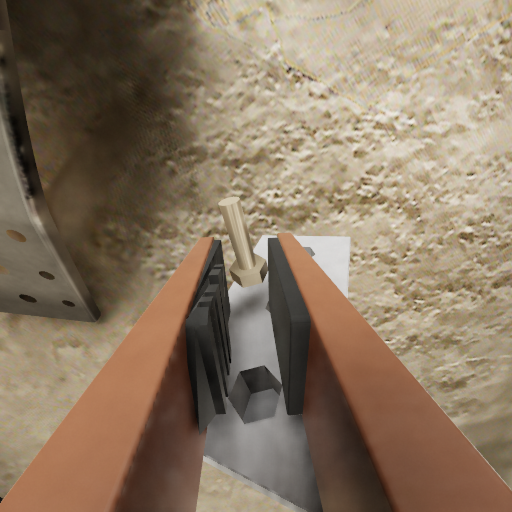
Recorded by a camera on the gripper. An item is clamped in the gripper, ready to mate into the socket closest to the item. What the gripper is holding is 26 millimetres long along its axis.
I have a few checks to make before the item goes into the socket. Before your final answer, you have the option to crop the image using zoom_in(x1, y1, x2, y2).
zoom_in(150, 150, 350, 350)
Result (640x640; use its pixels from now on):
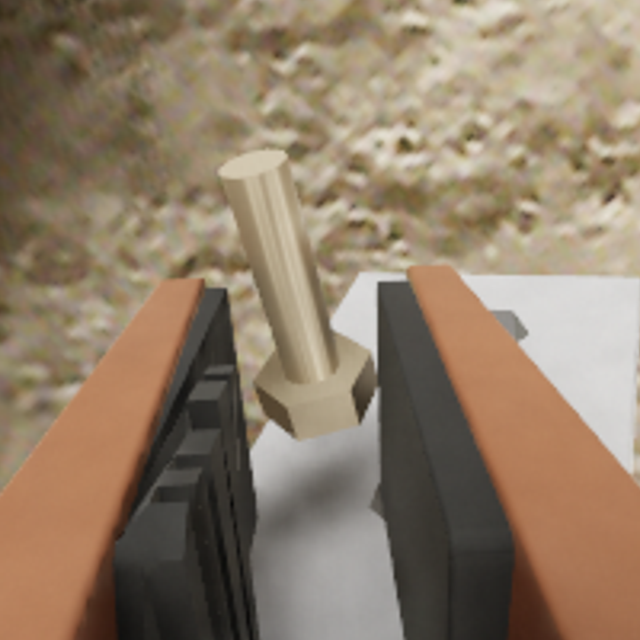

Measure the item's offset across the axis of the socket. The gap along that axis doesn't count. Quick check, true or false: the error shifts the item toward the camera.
False

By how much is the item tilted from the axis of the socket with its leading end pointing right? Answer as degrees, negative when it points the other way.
-0.3

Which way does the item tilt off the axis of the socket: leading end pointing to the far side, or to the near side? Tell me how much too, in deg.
1.0 deg to the near side
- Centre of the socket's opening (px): (431, 491)
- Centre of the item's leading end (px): (321, 399)
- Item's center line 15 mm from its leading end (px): (285, 276)
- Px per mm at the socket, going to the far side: 6.8
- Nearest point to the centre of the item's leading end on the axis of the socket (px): (410, 388)
